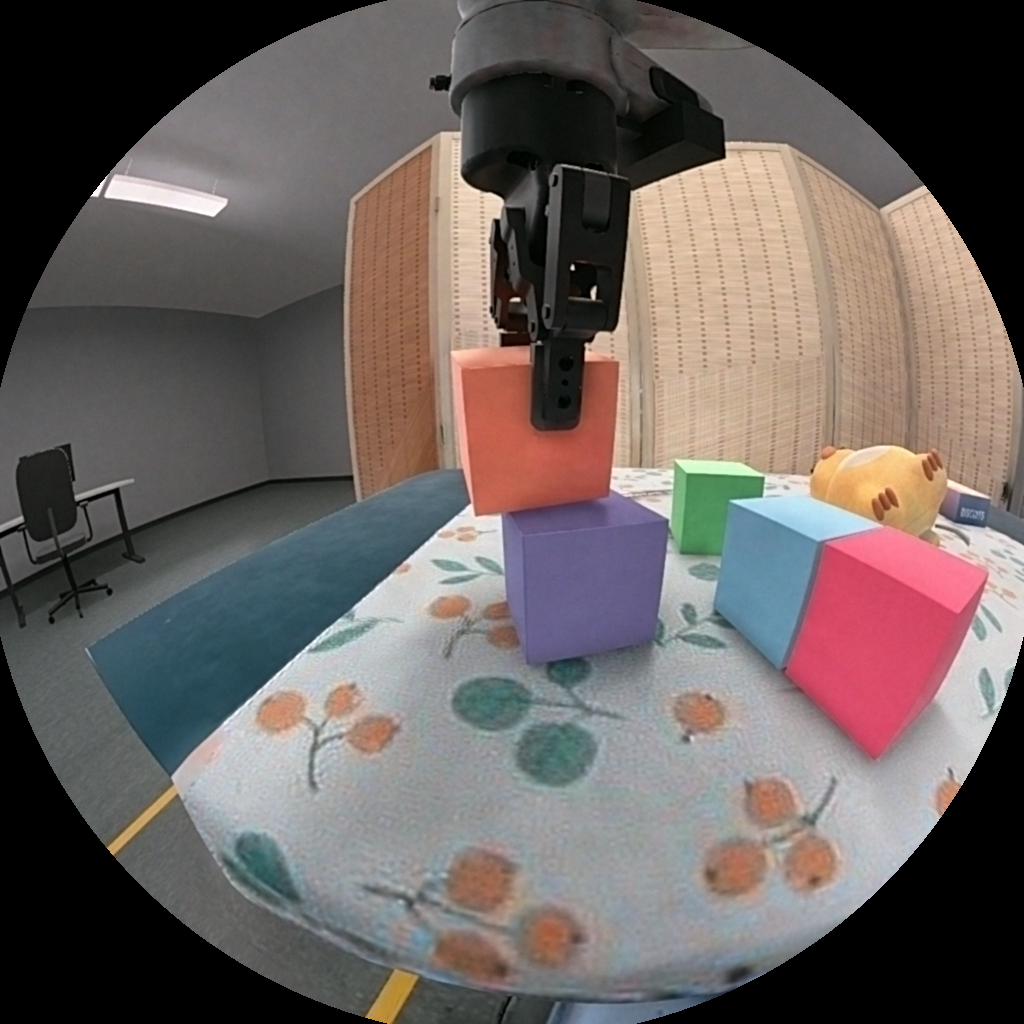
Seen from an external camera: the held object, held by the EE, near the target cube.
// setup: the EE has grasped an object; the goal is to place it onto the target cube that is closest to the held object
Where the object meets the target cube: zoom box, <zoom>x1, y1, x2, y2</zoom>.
<zoom>410, 250, 770, 610</zoom>
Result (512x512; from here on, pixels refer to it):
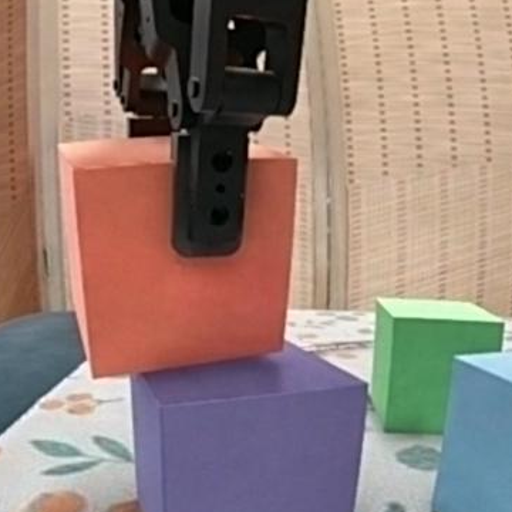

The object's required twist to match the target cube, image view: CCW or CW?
CW

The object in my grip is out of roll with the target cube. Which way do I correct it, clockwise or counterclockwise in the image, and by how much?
Clockwise, by 3°.

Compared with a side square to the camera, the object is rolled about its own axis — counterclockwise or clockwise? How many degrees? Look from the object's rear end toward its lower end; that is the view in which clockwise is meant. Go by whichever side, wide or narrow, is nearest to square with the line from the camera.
14° counterclockwise

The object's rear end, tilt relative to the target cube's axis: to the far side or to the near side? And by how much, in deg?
16° to the near side

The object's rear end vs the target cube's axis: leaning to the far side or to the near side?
near side

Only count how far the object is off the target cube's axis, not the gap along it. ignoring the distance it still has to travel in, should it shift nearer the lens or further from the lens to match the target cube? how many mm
nearer the lens, 20.6 mm

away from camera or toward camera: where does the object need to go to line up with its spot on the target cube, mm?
toward camera, 20.6 mm

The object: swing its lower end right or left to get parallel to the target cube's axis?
right

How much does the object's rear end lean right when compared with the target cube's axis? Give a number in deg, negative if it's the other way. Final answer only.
2

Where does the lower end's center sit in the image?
(167,322)

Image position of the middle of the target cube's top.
(236,364)

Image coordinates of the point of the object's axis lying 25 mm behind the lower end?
(166,263)

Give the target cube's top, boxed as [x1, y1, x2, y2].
[127, 337, 370, 405]

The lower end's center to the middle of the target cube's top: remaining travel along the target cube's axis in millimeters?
12.5 mm

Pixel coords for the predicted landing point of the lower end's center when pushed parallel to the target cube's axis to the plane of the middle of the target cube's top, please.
(168,352)

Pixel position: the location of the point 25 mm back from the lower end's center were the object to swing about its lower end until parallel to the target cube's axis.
(165,260)

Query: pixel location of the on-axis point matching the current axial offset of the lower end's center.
(235,331)
